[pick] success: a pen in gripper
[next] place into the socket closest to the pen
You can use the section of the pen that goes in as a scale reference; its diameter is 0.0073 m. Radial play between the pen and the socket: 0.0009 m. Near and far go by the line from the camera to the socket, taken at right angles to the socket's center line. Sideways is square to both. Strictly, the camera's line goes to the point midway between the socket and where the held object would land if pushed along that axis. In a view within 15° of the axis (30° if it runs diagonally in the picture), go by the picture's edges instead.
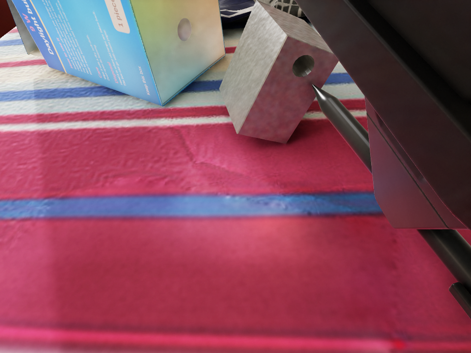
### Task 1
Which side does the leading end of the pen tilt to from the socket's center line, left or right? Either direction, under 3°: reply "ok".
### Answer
ok

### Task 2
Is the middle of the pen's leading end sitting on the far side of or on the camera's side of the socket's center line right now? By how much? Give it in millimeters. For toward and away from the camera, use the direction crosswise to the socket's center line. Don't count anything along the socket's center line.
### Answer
10 mm to the far side

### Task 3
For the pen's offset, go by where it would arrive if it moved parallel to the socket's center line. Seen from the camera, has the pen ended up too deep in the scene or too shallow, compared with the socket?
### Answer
Too deep

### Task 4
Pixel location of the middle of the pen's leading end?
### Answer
[312, 85]

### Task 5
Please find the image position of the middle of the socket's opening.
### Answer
[303, 66]

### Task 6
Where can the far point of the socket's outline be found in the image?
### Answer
[309, 73]

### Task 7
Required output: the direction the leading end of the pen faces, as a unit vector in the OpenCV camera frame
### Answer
[-0.25, -0.69, 0.68]

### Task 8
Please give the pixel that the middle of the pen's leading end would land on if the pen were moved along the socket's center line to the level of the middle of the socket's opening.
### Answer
[312, 84]
